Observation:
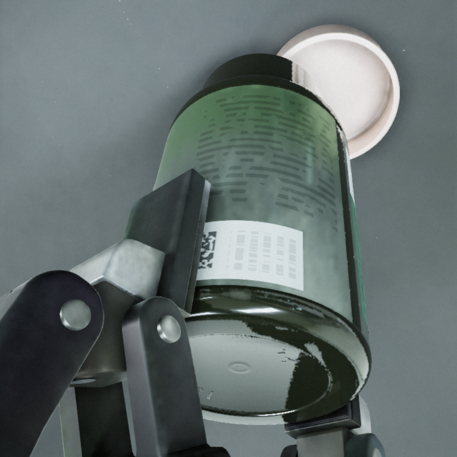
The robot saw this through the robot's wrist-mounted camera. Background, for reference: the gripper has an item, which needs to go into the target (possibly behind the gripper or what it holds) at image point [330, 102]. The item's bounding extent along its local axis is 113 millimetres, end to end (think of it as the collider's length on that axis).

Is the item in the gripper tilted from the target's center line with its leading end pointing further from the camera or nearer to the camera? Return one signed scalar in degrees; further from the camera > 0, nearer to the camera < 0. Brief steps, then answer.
If it were straight, the item would be seen about 20° from end-on
It's seen about 35° from end-on
Its rear end leans 35 - 20 = 15° further from the camera, so its leading end points nearer to the camera
Final answer: -15

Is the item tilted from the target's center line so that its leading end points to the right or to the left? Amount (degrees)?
2 degrees right

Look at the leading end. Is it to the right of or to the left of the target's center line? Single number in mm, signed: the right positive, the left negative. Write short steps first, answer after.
Leading end at [260, 109], target at [330, 102]
Gap along the axis ≈ 7.5 mm
Pushed straight in, it lands at [260, 102]
Its miss has a component of 69.3 px to the left
Scale that way ≈ 2.51 px/mm
Offset = 69.3 / 2.51 = 27.6 mm
Final answer: -27.6

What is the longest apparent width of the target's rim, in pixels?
127

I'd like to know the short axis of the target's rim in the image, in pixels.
116

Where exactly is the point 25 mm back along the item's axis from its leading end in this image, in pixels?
[256, 149]

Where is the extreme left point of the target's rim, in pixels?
[268, 107]

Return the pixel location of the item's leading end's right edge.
[322, 105]

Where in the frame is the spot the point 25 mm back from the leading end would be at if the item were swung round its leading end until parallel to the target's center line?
[257, 134]
